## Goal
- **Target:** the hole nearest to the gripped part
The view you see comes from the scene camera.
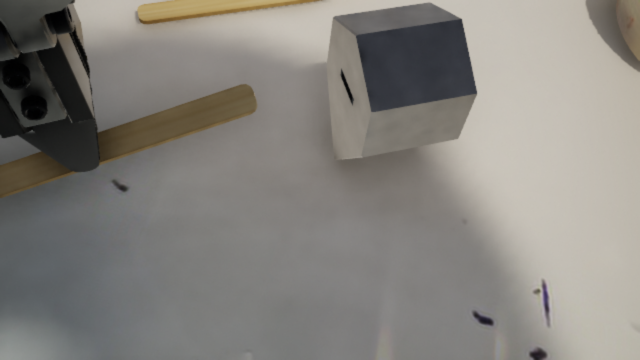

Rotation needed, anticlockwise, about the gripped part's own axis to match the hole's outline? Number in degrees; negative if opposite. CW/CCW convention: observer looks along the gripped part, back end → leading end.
+14
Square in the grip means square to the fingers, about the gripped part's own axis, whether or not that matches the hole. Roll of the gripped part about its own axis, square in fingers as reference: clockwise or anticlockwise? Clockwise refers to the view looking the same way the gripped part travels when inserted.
Clockwise
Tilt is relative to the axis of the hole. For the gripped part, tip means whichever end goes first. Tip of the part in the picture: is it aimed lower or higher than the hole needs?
higher
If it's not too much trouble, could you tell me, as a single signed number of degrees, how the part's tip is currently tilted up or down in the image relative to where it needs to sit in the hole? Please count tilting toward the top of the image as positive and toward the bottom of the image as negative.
+9°
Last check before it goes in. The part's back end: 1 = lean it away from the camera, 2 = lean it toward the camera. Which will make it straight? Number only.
2
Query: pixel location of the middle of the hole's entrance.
(346, 86)
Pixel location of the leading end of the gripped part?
(255, 96)
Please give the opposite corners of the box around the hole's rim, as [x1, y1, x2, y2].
[341, 71, 352, 102]
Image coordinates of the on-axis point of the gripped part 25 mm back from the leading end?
(168, 125)
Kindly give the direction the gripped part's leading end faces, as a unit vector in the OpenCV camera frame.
[0.95, -0.32, 0.01]
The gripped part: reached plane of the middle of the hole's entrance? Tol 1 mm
No
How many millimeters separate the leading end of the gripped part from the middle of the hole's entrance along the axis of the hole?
25.1 mm
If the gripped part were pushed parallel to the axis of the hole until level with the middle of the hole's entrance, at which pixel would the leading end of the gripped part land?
(342, 81)
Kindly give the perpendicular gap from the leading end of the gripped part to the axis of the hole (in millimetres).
4.0
